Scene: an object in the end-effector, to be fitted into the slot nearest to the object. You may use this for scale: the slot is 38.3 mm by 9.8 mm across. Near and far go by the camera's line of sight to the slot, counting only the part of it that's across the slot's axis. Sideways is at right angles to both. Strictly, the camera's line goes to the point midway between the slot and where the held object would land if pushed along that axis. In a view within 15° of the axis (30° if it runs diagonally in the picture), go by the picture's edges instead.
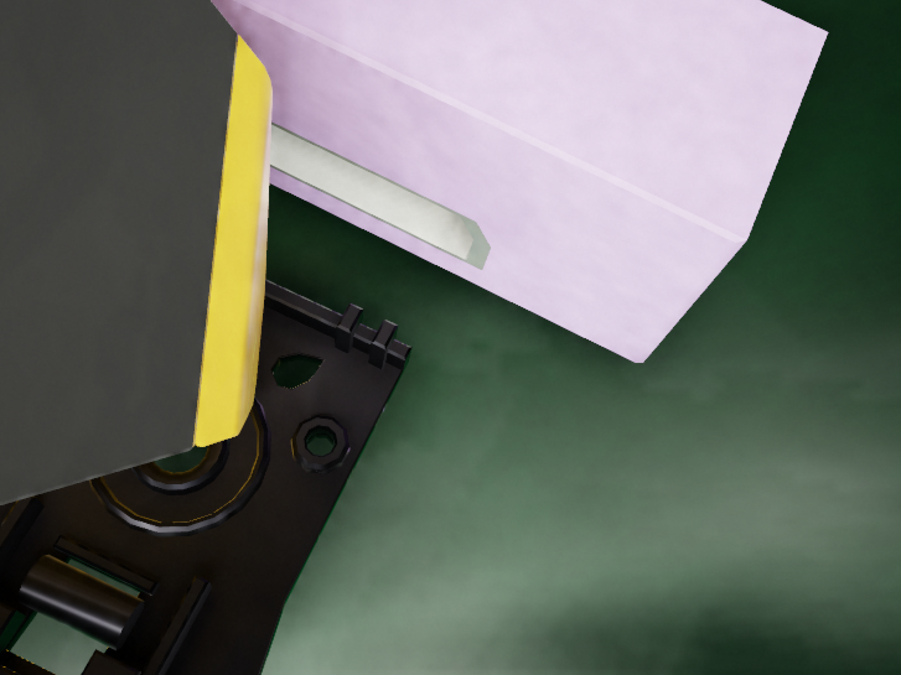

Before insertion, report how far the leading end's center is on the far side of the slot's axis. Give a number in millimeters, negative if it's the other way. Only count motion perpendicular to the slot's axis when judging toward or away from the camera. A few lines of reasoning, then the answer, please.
Leading end at (272, 281), slot at (343, 180)
Gap along the axis ≈ 20.5 mm
Pushed straight in, it lands at (352, 155)
Its miss has a component of 26.2 px nearer to the camera
Scale that way ≈ 3.77 px/mm
Offset = 26.2 / 3.77 = 6.9 mm
Final answer: -6.9

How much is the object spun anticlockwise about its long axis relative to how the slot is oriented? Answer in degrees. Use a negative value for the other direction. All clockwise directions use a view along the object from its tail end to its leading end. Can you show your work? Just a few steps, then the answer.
Across its leading end, its midline runs from (134, 217) to (413, 346)
Matched to the slot, that would run from (134, 216) to (412, 347)
So it's rolled about 1° anticlockwise
Final answer: 1

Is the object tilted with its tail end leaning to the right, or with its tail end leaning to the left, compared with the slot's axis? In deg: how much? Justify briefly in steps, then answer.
Leading end at (272, 281)
30 mm back along its center line: (138, 505)
If it were straight, that would be at (133, 502)
The difference has a component of 6.0 px to the right
At about 9.52 px/mm, that's 6.0 / 9.52 = 0.6 mm
Its tail end leans asin(0.6 / 30) = 1° that way, so its leading end points to the left
Final answer: Right, 1°
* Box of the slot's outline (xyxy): [217, 108, 471, 259]
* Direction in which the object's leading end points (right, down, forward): [0.40, -0.81, 0.43]
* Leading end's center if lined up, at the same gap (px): (266, 302)
